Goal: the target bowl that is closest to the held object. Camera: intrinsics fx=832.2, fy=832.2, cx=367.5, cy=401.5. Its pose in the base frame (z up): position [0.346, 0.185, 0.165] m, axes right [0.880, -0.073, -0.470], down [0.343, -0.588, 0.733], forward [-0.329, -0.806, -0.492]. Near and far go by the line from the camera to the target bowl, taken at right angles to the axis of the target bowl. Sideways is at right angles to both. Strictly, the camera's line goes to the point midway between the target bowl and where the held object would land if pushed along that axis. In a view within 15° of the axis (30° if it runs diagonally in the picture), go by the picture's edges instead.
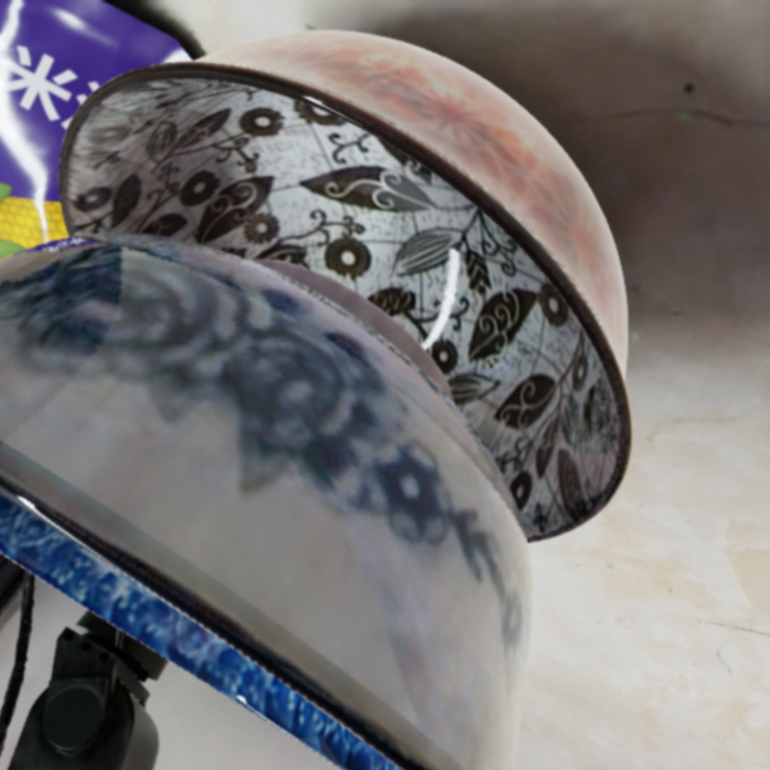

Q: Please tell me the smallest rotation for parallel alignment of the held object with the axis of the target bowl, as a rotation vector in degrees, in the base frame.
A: [-5, 3, 0]

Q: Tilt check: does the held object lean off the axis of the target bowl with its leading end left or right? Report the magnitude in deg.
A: 0 degrees

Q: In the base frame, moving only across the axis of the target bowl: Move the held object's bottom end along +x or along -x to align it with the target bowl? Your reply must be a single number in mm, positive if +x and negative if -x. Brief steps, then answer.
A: Move right ≈ -2.1 mm, along [0.89, -0.45, 0.00]
Move farther from the camera ≈ 10.9 mm, along [-0.45, -0.89, 0.00]
x: -2.1 × 0.89 + 10.9 × -0.45 = -6.8 mm
So: -6.8

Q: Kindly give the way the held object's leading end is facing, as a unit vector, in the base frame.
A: [0.05, 0.09, -0.99]

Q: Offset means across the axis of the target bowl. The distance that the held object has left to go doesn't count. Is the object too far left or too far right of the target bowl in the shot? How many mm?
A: Right, 2.1 mm

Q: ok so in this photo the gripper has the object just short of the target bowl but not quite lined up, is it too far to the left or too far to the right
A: too far to the right

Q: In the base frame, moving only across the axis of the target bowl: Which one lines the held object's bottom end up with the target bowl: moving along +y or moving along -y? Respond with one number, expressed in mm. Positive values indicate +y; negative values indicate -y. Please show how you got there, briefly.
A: Move right ≈ -2.1 mm, along [0.89, -0.45, 0.00]
Move farther from the camera ≈ 10.9 mm, along [-0.45, -0.89, 0.00]
y: -2.1 × -0.45 + 10.9 × -0.89 = -8.8 mm
So: -8.8

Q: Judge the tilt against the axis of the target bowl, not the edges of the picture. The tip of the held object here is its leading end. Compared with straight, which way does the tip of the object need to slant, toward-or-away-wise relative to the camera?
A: Away from the camera

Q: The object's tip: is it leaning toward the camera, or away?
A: toward

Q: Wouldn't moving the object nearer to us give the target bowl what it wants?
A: No

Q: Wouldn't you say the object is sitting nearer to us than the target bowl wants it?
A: Yes

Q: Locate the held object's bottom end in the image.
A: (337, 355)

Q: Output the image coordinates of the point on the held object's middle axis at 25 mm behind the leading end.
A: (258, 469)

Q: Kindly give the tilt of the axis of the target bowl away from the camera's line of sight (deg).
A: 60

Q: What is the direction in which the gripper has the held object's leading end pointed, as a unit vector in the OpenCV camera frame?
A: [0.50, -0.77, 0.40]

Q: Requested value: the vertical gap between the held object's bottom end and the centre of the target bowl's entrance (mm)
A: 4.1

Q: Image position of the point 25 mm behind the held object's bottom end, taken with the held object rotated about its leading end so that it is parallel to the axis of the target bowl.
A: (261, 465)

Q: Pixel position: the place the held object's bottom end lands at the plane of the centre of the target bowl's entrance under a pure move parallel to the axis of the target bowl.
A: (348, 339)

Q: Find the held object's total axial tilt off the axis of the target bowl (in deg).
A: 6
